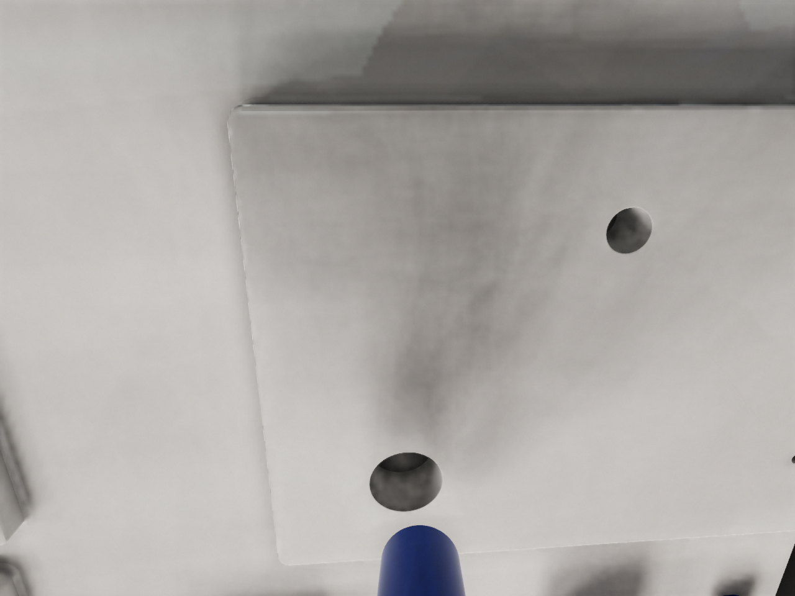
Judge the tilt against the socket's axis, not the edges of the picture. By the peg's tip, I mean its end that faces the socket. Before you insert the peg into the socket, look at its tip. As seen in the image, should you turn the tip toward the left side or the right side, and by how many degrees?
The left side, 4 degrees
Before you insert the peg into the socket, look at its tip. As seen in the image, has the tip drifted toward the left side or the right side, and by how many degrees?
The right side, 4 degrees
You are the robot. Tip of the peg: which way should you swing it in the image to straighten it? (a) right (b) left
b
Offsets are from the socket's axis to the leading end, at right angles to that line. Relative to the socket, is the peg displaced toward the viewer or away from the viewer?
Away from the viewer
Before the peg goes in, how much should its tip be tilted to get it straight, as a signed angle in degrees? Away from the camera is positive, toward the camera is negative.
-20°
